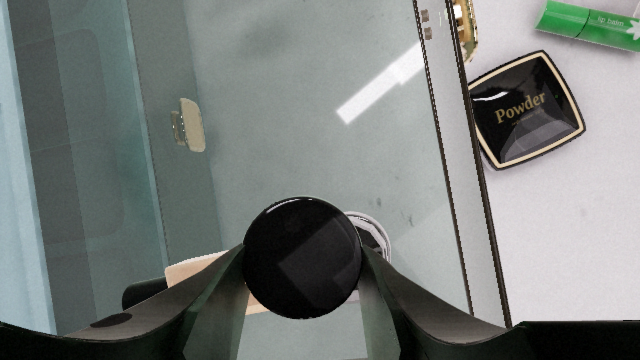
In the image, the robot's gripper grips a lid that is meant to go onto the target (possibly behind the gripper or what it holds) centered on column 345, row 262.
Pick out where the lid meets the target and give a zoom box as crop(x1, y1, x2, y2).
crop(170, 130, 380, 340)
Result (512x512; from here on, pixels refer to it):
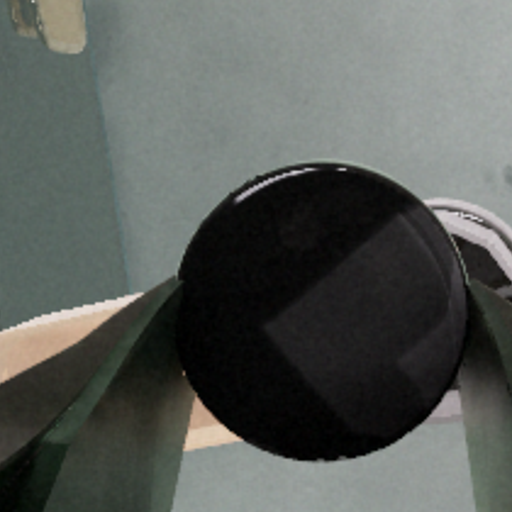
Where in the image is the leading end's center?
(325, 292)
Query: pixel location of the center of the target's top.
(426, 323)
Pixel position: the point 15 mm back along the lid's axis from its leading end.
(321, 308)
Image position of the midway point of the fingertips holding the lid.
(323, 263)
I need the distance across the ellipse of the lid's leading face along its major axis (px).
268 px
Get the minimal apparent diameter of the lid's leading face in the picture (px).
264 px
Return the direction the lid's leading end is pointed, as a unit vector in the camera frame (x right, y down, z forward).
[-0.01, 0.03, 1.00]
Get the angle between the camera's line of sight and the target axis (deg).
15 deg
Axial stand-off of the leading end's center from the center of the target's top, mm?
Can't tell exactly when looking along the axis: probably 12 to 30 mm. A look from the side would settle it.
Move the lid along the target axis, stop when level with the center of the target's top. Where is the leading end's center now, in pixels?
(350, 271)
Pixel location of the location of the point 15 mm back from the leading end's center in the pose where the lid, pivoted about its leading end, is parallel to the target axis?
(303, 311)
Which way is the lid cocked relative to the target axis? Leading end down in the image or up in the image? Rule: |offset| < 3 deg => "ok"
ok
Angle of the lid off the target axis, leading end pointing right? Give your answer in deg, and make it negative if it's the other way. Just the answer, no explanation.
-11
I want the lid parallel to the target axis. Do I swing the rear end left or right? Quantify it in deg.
left, 11 deg
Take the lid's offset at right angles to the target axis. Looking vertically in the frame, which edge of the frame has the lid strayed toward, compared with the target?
The top edge
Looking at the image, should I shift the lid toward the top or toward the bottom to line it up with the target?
Shift it toward the bottom of the image.
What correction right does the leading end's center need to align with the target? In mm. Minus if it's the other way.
14.9
